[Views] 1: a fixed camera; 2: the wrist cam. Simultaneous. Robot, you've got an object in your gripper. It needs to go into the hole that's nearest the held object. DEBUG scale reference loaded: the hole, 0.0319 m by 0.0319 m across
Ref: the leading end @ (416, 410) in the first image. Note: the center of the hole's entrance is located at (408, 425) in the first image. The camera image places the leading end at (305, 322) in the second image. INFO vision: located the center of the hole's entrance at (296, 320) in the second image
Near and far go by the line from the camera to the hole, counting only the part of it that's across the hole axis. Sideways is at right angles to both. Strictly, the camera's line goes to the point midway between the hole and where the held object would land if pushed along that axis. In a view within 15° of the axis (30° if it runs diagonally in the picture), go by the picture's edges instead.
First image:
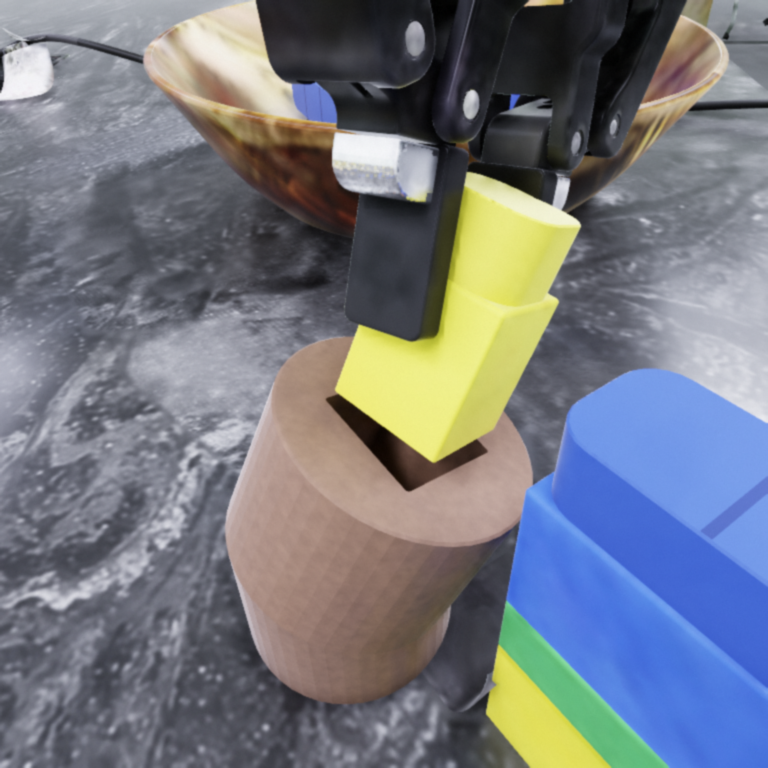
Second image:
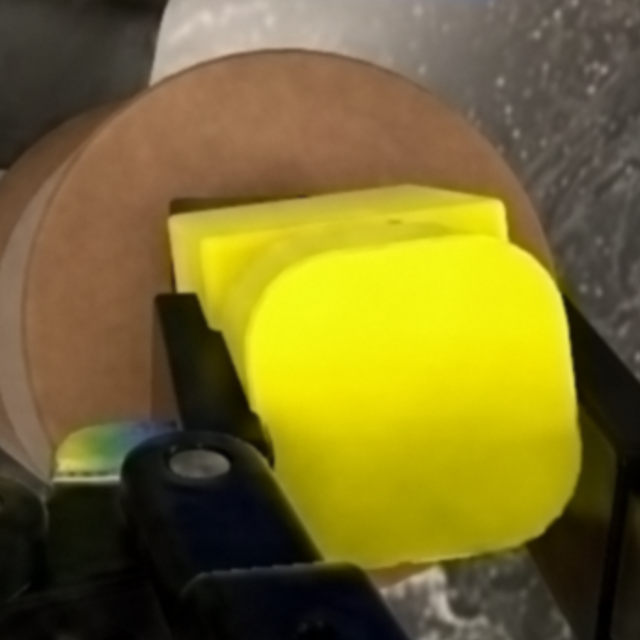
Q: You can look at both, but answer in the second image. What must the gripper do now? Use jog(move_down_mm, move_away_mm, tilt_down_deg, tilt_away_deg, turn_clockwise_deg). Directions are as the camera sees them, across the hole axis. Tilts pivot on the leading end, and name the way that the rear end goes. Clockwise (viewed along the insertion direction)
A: jog(-0.3, 0.3, -8, 7, 6)

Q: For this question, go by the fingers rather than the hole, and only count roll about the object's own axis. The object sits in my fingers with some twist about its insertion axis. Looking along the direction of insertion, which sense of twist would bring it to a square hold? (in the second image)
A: Clockwise

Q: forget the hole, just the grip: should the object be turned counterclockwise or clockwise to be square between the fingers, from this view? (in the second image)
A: clockwise

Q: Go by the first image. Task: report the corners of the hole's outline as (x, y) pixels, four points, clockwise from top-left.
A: (324, 398), (409, 371), (489, 451), (407, 492)

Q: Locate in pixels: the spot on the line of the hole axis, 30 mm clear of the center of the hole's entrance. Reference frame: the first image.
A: (460, 335)

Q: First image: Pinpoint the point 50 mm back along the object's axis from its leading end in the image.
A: (500, 221)

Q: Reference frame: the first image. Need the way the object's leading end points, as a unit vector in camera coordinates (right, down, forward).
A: [-0.34, 0.83, 0.44]

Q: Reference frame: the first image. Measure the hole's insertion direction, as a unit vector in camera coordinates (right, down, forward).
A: [-0.36, 0.72, 0.59]

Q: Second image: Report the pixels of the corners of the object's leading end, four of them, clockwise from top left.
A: (167, 215), (414, 183), (443, 428), (198, 459)

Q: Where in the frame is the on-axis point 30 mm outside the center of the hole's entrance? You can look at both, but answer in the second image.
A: (371, 313)

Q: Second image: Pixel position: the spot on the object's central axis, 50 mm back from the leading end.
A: (399, 392)

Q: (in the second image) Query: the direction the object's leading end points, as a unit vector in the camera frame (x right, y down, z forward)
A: [0.00, -0.05, 1.00]

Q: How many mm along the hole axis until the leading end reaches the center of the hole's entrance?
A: 5 mm

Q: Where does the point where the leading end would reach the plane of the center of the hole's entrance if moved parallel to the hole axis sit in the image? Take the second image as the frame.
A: (294, 323)

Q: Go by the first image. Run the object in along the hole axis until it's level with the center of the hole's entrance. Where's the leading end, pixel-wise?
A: (408, 424)
